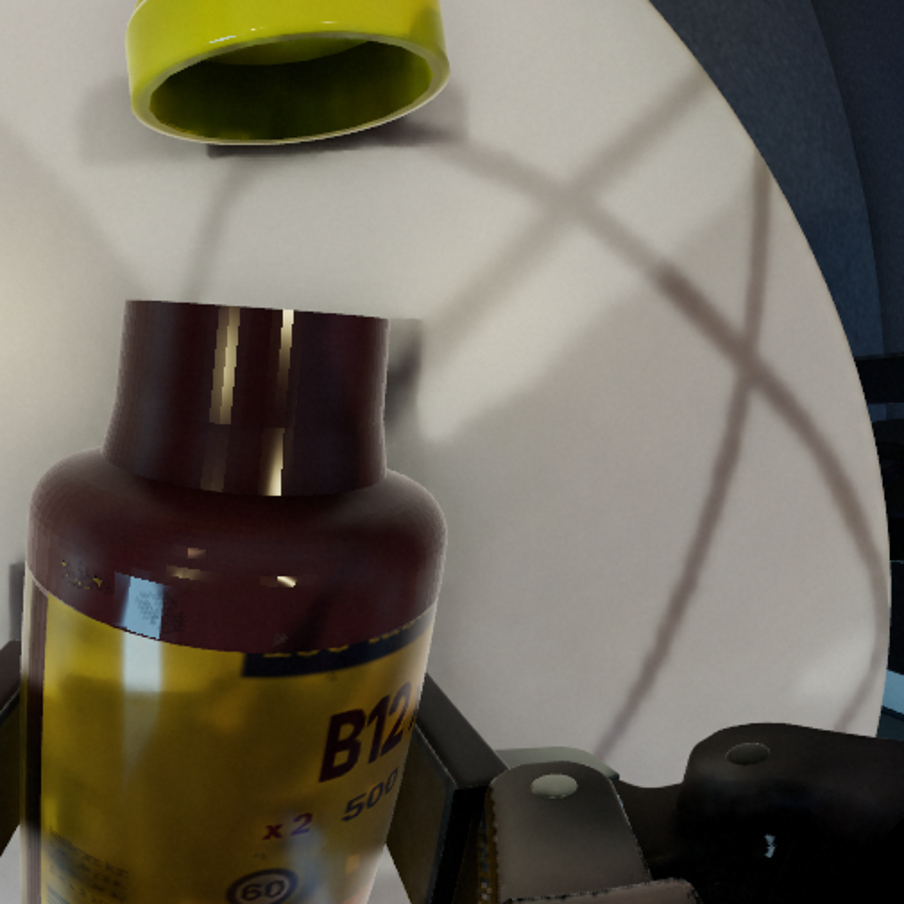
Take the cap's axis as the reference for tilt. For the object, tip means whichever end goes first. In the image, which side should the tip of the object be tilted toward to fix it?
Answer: Left
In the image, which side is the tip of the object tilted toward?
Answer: Right
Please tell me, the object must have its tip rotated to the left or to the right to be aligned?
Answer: To the left.
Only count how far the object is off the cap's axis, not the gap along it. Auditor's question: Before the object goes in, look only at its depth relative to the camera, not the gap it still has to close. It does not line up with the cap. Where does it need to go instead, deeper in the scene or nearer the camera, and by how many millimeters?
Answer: Nearer the camera, 1 mm
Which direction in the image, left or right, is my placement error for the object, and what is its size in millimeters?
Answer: Left, 7 mm
